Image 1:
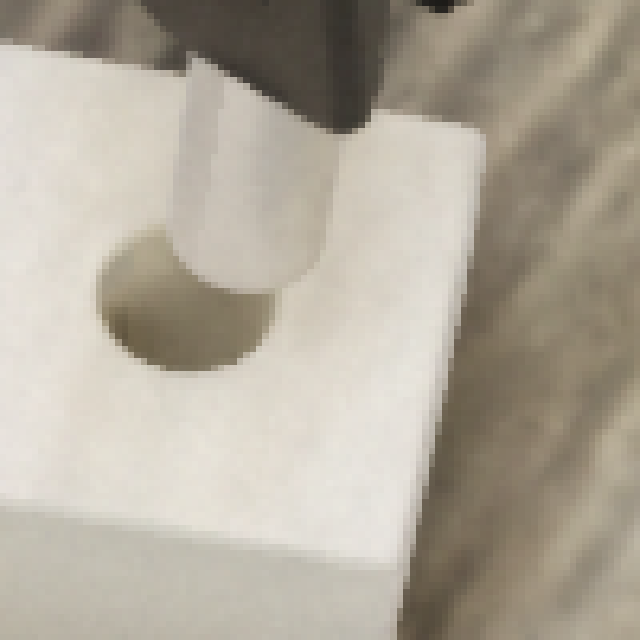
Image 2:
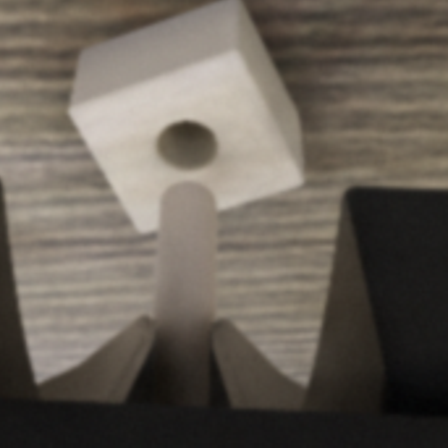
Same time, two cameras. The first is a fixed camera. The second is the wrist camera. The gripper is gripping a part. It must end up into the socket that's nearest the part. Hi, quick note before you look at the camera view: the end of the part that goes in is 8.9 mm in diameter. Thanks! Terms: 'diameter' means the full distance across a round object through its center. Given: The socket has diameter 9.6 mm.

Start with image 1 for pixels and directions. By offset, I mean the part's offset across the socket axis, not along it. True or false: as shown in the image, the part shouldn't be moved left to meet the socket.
False
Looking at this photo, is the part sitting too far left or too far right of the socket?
It's sitting too far right.
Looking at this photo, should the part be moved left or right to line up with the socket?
It should be moved left.
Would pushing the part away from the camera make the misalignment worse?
No
